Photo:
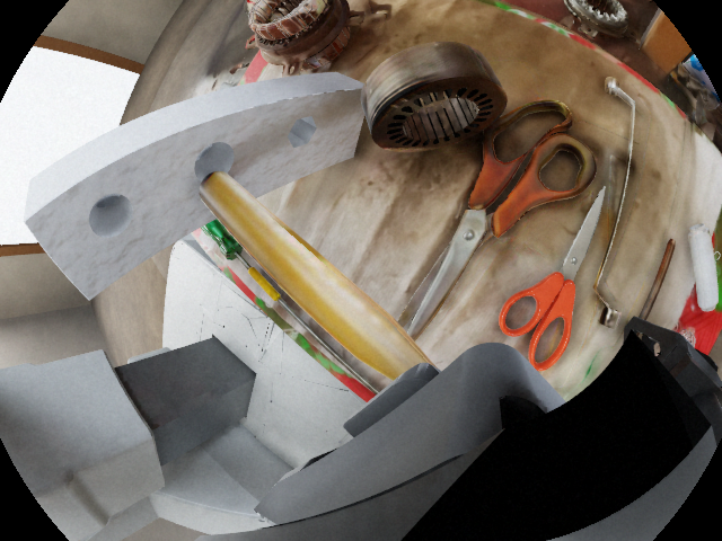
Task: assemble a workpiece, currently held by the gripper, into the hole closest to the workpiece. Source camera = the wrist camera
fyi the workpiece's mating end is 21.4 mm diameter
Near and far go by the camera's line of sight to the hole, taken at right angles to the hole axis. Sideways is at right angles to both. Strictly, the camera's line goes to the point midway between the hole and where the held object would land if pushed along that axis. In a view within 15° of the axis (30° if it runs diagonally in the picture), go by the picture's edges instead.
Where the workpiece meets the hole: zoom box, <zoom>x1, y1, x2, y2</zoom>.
<zoom>120, 120, 330, 330</zoom>
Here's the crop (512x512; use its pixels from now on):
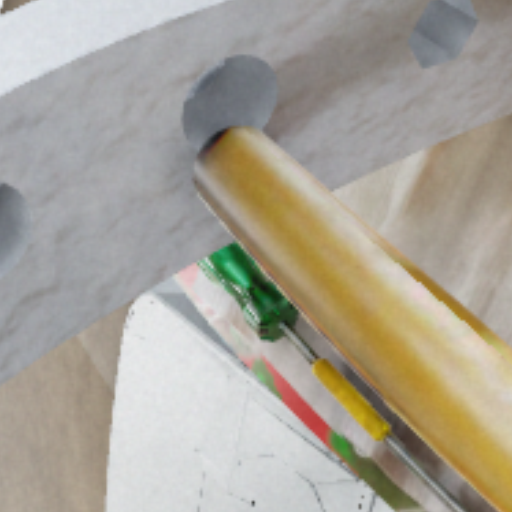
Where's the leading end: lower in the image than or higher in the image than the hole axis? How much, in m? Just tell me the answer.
Lower, 0.0092 m
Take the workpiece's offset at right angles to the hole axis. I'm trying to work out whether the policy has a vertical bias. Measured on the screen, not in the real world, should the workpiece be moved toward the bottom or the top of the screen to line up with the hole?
Top
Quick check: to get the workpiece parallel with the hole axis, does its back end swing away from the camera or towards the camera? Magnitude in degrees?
Towards, 1°
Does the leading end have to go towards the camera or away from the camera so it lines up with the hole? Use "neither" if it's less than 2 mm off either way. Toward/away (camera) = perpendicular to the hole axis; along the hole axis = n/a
Towards
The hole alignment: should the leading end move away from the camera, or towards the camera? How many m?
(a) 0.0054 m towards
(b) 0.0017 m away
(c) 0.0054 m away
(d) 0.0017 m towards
a
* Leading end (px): (226, 159)
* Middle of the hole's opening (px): (230, 105)
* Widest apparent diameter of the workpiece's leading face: 82 px
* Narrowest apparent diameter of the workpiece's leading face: 57 px
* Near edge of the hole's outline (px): (202, 72)
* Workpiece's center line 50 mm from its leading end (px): (344, 283)
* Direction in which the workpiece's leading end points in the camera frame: [-0.73, -0.64, 0.23]
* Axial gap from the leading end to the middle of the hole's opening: 0.0070 m
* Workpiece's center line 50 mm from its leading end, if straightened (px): (339, 283)
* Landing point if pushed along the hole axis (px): (214, 145)
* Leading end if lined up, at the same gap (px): (243, 118)
